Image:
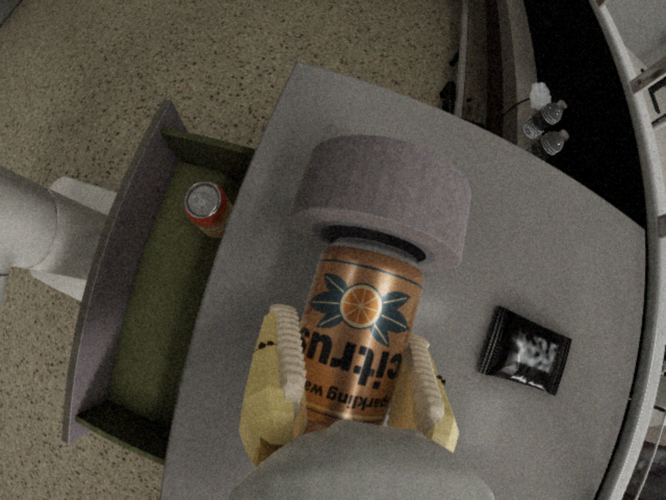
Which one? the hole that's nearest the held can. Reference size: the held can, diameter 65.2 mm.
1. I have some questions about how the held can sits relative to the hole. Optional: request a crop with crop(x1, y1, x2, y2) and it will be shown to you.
crop(200, 120, 530, 450)
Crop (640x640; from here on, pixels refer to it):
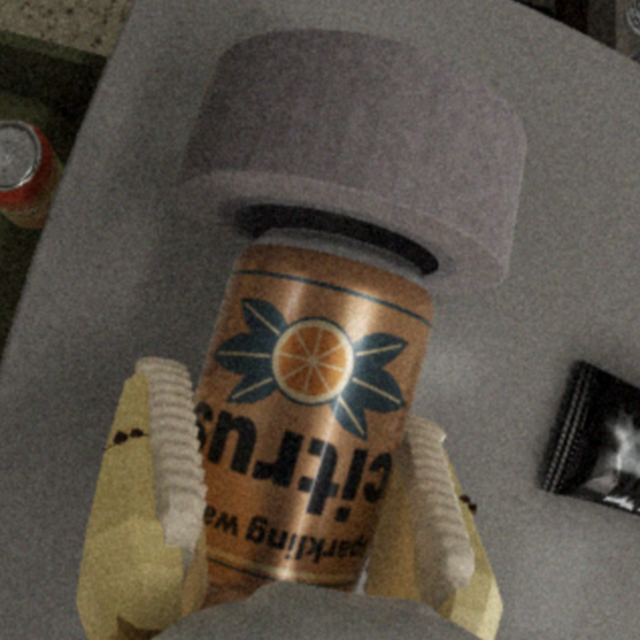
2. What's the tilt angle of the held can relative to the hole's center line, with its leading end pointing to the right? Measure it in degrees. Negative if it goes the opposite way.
0
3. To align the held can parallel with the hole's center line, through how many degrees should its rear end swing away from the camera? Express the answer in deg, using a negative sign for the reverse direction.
0
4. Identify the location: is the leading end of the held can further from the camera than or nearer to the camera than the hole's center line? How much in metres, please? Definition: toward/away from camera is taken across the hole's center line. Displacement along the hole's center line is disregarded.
Can't tell exactly from this view: probably between 0.0020 m nearer and 0.0090 m further. A closer look or another angle would help.
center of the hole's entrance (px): (335, 244)
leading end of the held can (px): (343, 256)
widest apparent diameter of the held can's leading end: 167 px
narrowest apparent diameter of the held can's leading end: 38 px
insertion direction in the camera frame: [0.27, -0.94, 0.20]
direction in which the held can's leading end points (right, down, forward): [0.27, -0.94, 0.19]
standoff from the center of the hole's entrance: 0.0021 m
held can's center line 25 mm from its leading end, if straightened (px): (323, 332)
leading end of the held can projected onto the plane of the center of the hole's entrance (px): (344, 250)
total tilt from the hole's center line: 1 deg
